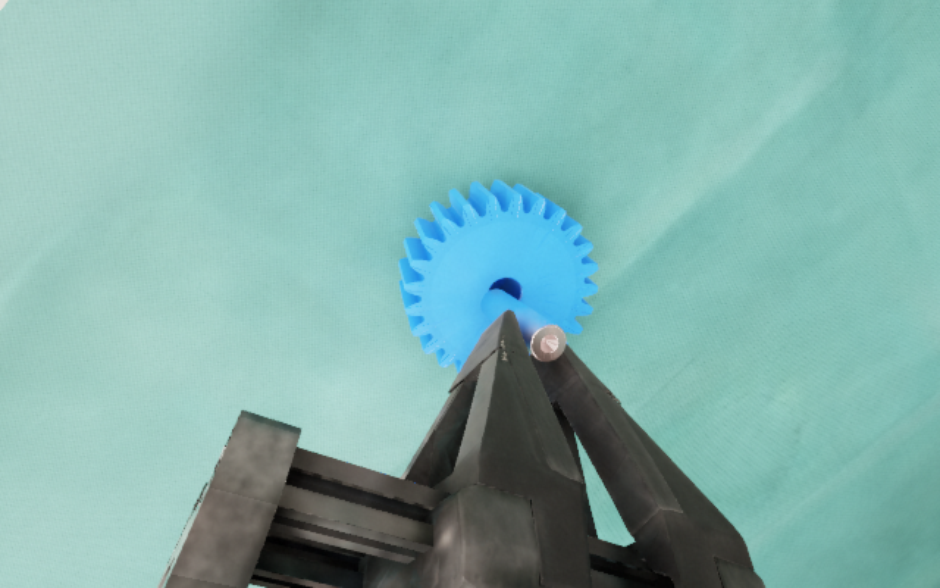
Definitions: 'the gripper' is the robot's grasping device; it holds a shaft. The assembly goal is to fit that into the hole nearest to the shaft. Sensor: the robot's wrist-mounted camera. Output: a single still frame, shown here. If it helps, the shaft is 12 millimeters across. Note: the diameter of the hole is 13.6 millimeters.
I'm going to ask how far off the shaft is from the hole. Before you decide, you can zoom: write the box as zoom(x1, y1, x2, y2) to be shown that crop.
zoom(430, 230, 580, 380)
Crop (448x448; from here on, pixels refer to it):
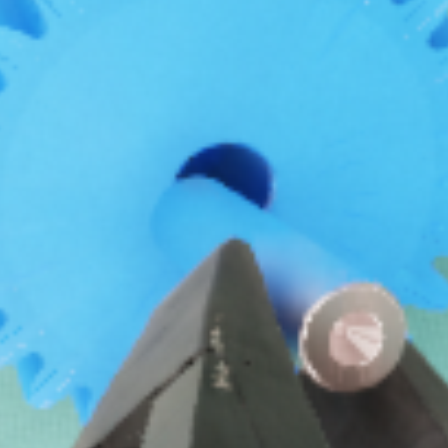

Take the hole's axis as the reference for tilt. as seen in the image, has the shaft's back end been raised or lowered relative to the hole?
it's been raised.

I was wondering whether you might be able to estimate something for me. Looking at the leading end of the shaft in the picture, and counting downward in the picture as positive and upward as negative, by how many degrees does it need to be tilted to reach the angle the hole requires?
-9°

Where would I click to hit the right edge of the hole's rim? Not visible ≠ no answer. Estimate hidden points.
x=272, y=188

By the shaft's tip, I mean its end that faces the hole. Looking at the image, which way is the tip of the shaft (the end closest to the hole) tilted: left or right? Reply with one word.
left

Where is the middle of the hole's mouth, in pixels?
x=223, y=192

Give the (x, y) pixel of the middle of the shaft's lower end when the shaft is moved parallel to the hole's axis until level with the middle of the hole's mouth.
x=181, y=201

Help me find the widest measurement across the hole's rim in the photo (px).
100 px

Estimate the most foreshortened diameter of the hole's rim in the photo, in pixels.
88 px

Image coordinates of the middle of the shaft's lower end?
x=193, y=219
